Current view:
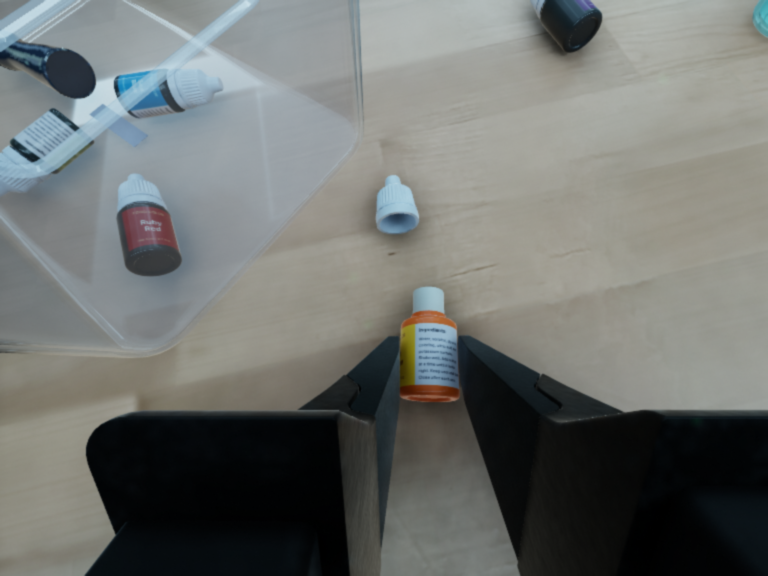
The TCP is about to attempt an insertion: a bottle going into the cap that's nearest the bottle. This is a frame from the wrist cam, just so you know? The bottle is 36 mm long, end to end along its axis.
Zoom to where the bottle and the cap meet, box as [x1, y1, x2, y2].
[300, 160, 570, 430]
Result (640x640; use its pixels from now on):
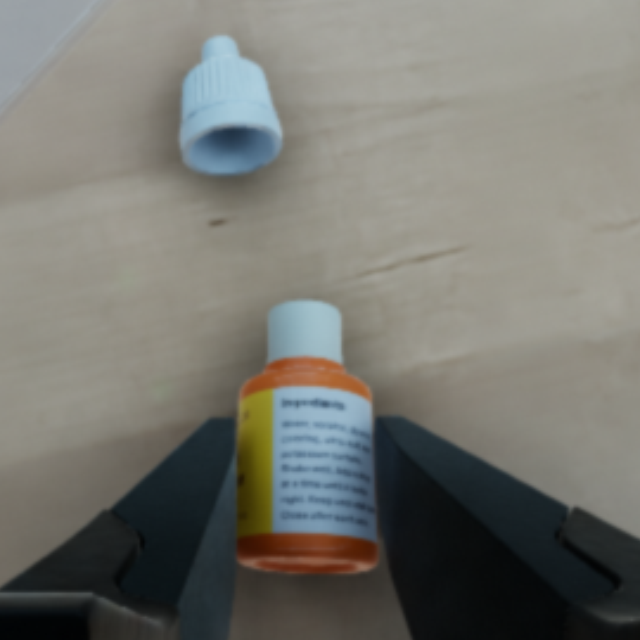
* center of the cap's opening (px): (231, 151)
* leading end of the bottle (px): (303, 315)
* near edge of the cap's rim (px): (227, 127)
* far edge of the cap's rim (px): (235, 172)
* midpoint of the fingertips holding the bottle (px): (303, 454)
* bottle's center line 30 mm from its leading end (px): (305, 519)
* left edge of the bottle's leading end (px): (268, 316)
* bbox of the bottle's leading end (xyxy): [268, 300, 340, 330]
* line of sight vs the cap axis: 59 degrees
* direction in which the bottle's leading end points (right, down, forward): [0.05, -0.90, 0.43]
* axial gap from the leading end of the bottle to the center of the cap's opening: 31.1 mm
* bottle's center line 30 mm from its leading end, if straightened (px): (333, 521)
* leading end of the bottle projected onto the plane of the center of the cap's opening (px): (277, 137)

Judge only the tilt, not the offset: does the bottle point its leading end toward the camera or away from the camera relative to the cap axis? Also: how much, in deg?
away, 6 degrees

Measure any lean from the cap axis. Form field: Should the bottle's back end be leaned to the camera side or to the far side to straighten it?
The back end should be leaned 6° to the far side.

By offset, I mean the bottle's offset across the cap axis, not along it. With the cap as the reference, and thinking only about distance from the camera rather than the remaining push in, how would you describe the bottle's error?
Closer to the camera than the target

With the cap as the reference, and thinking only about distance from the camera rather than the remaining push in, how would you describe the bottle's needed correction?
Further from the camera

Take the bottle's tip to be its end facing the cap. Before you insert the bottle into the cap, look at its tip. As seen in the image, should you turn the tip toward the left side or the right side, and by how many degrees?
The left side, 7 degrees

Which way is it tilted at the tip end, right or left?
right

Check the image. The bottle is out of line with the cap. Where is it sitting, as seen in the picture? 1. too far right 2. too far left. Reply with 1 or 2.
1

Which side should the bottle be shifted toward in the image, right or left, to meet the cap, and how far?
Left, 7.8 mm
